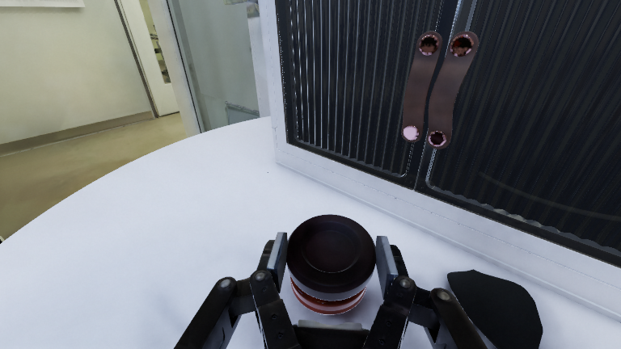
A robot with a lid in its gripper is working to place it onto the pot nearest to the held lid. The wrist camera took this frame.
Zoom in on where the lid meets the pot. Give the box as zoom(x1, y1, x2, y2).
zoom(240, 199, 390, 349)
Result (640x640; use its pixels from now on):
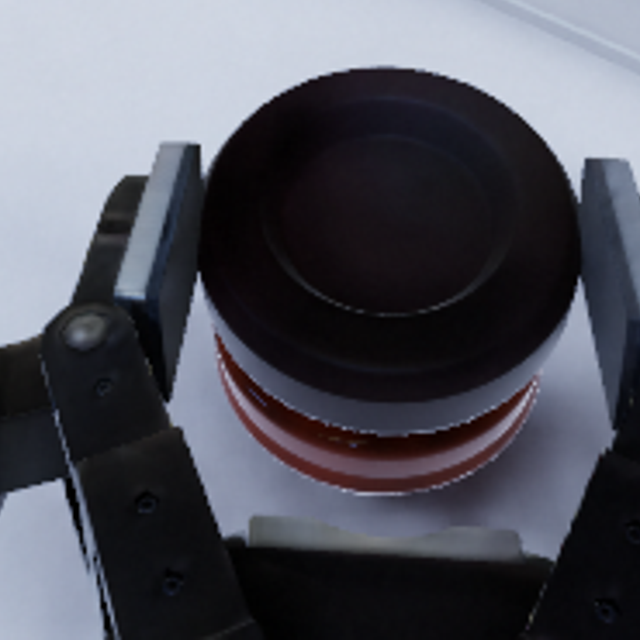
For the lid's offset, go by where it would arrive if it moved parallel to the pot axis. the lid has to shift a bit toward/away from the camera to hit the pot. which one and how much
away, 6.9 mm
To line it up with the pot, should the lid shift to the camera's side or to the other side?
the other side
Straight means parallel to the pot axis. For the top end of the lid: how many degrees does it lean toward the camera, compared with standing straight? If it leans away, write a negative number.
+6°
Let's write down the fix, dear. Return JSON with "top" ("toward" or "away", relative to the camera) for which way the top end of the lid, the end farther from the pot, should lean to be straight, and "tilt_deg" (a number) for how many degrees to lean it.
{"top": "away", "tilt_deg": 6}
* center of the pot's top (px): (378, 290)
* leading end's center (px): (385, 254)
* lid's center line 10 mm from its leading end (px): (385, 221)
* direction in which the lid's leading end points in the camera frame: [0.04, 0.79, 0.61]
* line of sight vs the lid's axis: 34°
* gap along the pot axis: 0.0187 m
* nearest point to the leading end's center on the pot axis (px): (380, 224)
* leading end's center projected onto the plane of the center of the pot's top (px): (383, 321)
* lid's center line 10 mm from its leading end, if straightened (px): (386, 216)
